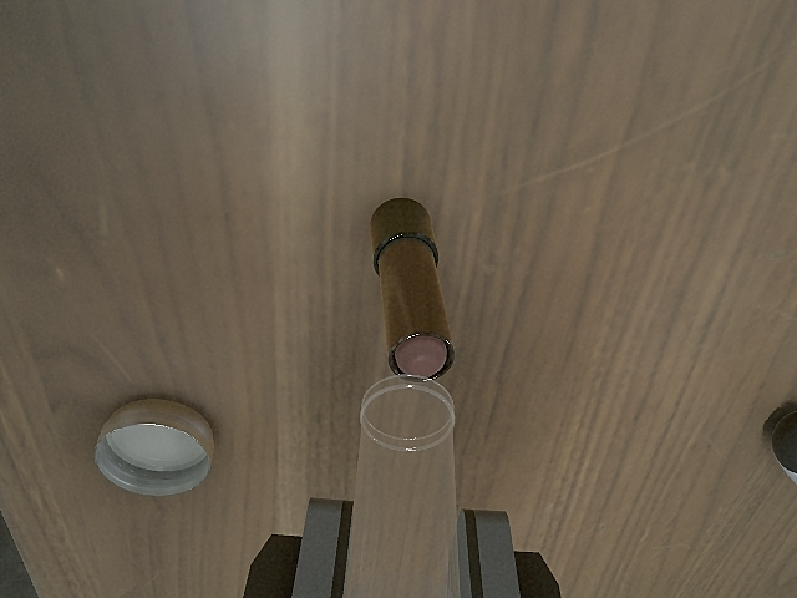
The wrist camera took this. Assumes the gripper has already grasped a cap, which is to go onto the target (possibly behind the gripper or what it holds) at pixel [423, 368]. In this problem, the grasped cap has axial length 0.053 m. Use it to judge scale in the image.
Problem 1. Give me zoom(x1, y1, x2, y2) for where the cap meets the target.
zoom(240, 270, 560, 590)
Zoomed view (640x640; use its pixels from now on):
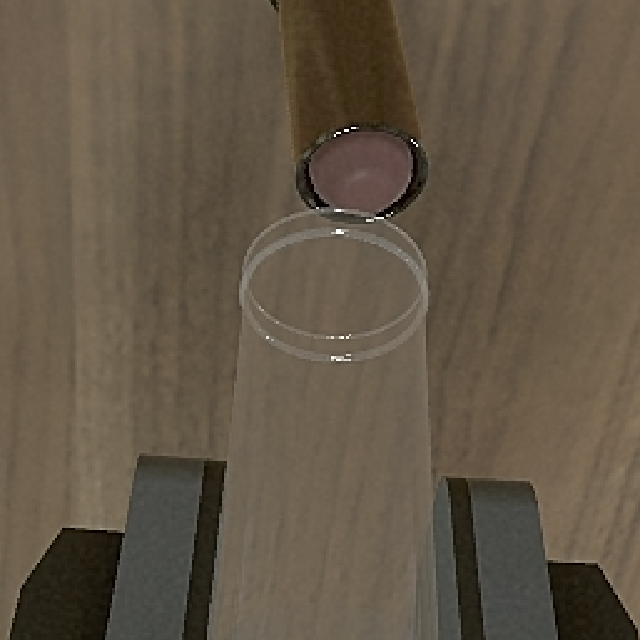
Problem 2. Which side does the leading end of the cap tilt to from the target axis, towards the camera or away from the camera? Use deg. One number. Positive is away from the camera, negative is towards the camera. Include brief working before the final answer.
If it were straight, the cap would be seen about 47° from end-on
It's seen about 46° from end-on
Its rear end leans 47 - 46 = 1° towards the camera, so its leading end points away from the camera
Answer: +1
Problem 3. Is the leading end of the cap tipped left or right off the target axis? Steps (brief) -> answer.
Leading end at (334, 274)
30 mm back along its center line: (326, 549)
If it were straight, that would be at (368, 551)
The difference has a component of 41.3 px left
At about 12.57 px/mm, that's 41.3 / 12.57 = 3.3 mm
Its rear end leans asin(3.3 / 30) = 6° that way, so its leading end points right
Answer: Right
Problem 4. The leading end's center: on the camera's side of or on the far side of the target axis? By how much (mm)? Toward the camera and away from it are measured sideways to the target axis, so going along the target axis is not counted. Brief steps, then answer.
Leading end at (334, 274), target at (365, 196)
Gap along the axis ≈ 15.4 mm
Pushed straight on, it lands at (321, 169)
Its miss has a component of 32.3 px towards the camera
Scale that way ≈ 6.79 px/mm
Offset = 32.3 / 6.79 = 4.8 mm
Answer: Camera's side, 4.8 mm
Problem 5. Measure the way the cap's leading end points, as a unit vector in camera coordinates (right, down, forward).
[0.03, -0.59, 0.80]
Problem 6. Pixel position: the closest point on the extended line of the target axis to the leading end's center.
(382, 301)
